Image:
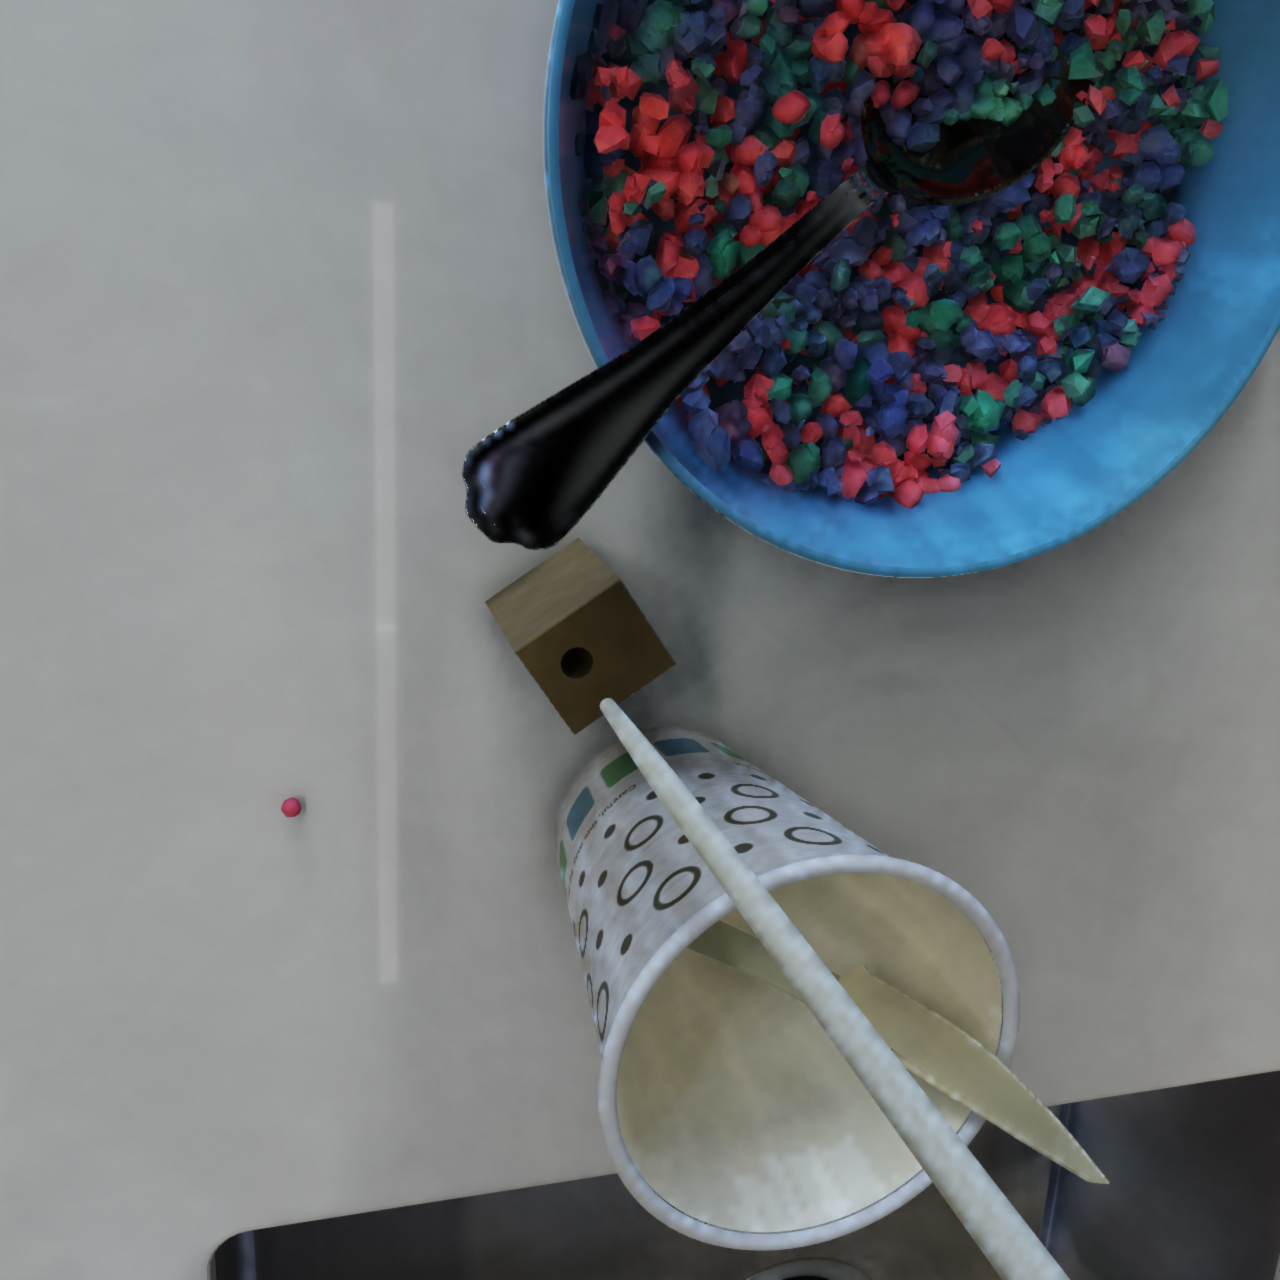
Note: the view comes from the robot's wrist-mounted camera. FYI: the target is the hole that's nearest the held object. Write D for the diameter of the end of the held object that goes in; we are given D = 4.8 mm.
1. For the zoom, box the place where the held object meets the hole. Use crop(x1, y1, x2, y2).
crop(520, 610, 660, 750)
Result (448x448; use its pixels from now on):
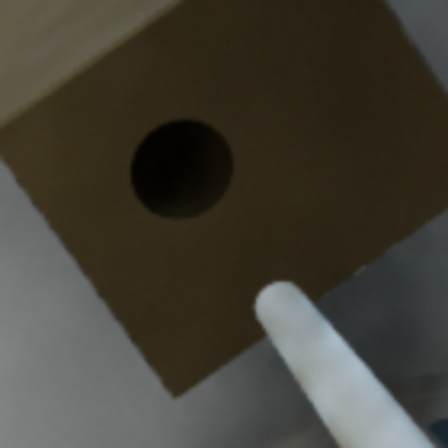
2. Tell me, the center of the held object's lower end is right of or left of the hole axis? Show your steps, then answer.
Leading end at (278, 303), hole at (182, 169)
Gap along the axis ≈ 24.5 mm
Pushed straight in, it lands at (193, 185)
Its miss has a component of 11.1 px right
Scale that way ≈ 13.83 px/mm
Offset = 11.1 / 13.83 = 0.8 mm
=> right
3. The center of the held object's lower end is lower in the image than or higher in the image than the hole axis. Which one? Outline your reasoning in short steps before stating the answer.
Leading end at (278, 303), hole at (182, 169)
Gap along the axis ≈ 24.5 mm
Pushed straight in, it lands at (193, 185)
Its miss has a component of 17.2 px down in the image
Scale that way ≈ 13.36 px/mm
Offset = 17.2 / 13.36 = 1.3 mm
=> lower
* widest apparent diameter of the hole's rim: 106 px
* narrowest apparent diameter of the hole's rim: 97 px
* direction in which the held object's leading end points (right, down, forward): [-0.28, -0.29, 0.92]
